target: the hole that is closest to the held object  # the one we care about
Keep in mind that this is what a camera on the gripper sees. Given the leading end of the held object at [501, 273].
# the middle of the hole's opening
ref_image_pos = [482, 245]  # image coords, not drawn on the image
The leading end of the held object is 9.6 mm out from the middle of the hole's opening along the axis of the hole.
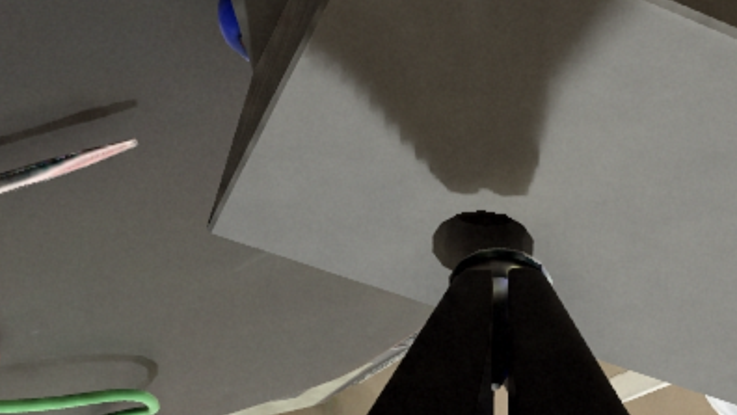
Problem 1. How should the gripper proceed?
Shift the held object 2 mm left and 7 mm to the far side. Then slide it straight in.
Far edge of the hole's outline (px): [480, 279]
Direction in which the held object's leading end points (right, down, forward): [0.02, -0.62, 0.78]
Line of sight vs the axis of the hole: 49 degrees
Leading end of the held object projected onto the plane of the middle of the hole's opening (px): [504, 200]
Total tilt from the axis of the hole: 0 degrees
